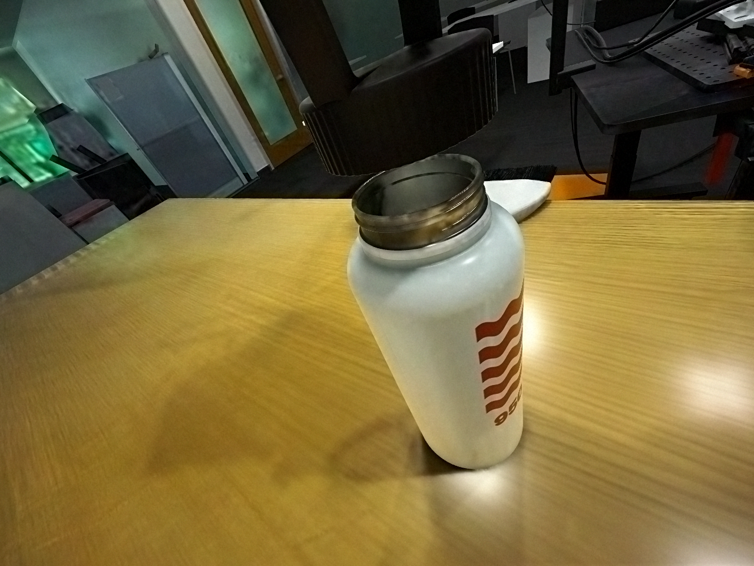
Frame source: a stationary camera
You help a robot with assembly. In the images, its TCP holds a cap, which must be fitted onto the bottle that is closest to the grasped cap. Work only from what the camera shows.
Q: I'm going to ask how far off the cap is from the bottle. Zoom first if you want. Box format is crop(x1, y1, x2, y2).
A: crop(230, 0, 580, 350)
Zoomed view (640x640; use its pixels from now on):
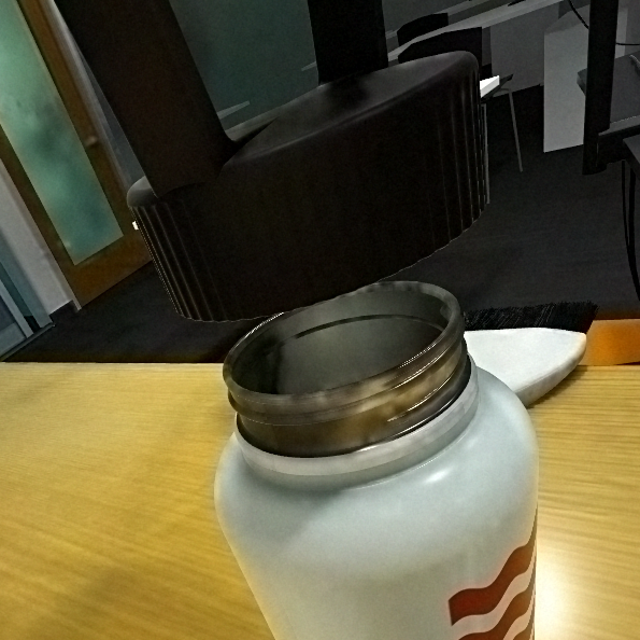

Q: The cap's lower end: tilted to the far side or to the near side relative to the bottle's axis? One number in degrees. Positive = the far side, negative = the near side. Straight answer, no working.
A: -1

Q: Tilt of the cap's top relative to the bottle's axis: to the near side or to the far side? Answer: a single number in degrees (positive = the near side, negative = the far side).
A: -1

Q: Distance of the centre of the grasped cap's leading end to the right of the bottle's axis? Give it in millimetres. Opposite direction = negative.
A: 1.1

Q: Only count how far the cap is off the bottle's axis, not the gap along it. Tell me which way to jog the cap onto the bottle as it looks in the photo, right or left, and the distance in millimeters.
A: Left, 1.1 millimeters

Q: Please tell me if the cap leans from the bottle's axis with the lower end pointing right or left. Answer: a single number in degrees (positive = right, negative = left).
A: 1

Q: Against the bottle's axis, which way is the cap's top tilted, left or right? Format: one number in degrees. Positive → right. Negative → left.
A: -1

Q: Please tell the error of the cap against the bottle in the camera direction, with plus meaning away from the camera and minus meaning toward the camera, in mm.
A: -3.7 mm

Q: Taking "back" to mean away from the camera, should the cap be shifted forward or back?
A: back
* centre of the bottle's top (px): [333, 332]
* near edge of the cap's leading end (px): [332, 301]
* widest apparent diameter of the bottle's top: 248 px
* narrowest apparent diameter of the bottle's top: 97 px
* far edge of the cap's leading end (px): [310, 214]
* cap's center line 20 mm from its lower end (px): [291, 141]
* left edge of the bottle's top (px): [220, 366]
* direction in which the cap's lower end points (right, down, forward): [0.32, 0.73, 0.60]
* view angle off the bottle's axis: 68 deg
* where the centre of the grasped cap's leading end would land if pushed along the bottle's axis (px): [339, 337]
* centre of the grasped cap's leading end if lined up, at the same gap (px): [313, 245]
